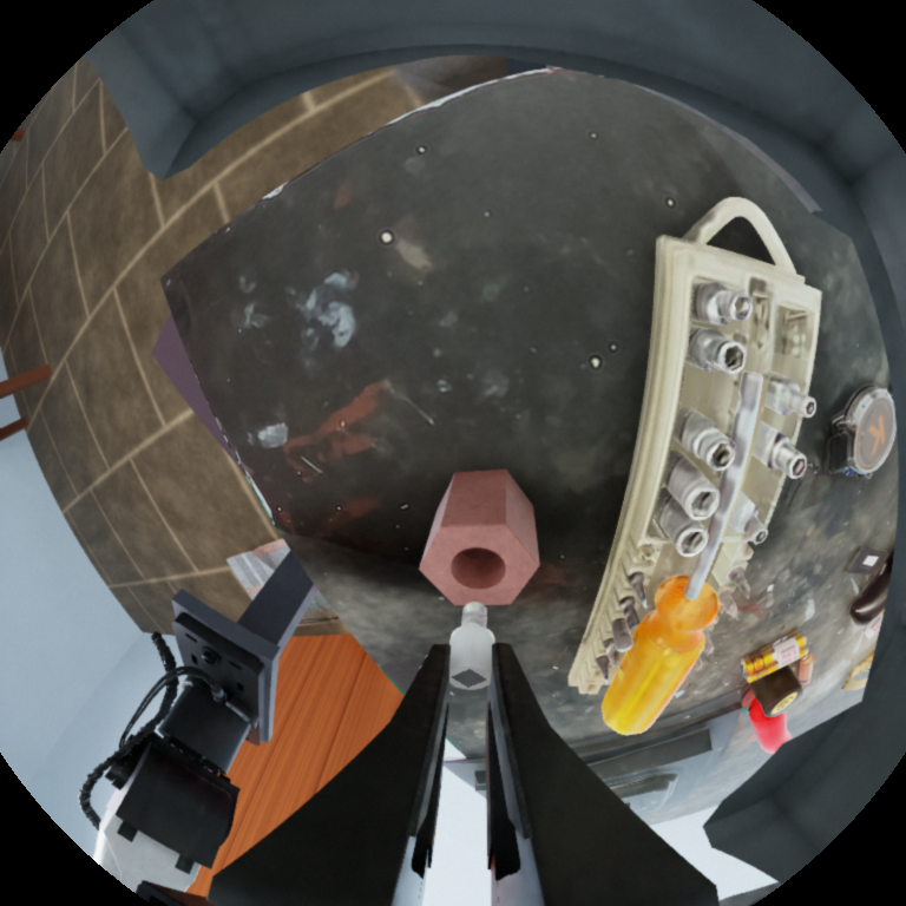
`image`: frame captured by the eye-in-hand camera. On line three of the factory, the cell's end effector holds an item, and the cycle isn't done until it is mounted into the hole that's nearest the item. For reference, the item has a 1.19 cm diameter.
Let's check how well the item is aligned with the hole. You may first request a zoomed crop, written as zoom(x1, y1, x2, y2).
zoom(360, 540, 570, 750)
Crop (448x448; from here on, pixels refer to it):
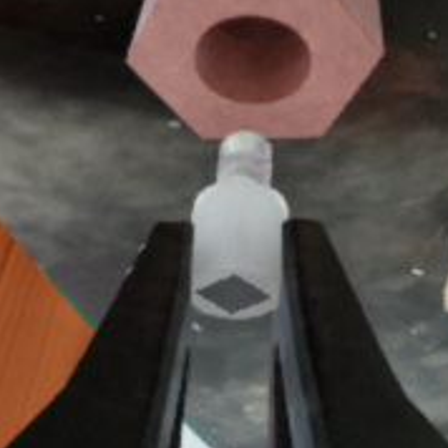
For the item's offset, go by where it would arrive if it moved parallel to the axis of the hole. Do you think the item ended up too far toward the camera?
No
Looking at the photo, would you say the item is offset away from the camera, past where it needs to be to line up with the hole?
Yes
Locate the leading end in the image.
[246, 147]
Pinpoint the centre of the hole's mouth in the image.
[252, 62]
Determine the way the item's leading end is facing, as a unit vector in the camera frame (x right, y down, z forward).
[0.10, -0.38, 0.92]
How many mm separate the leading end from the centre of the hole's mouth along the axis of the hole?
11.6 mm
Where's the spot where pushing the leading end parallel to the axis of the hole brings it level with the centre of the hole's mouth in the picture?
[252, 91]
